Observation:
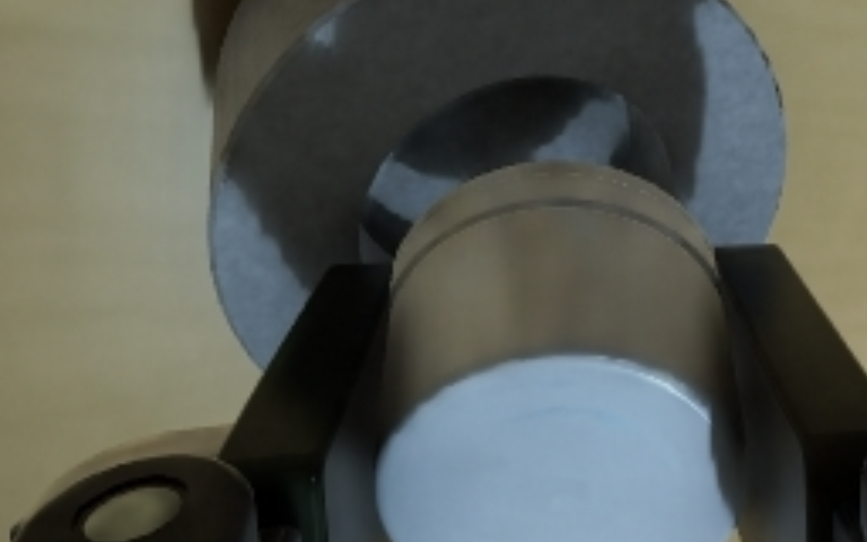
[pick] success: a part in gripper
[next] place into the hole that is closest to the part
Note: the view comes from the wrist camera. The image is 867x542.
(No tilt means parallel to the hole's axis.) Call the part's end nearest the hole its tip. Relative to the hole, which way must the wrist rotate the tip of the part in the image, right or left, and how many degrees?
Left, 15 degrees
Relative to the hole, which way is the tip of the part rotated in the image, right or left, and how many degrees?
Right, 15 degrees
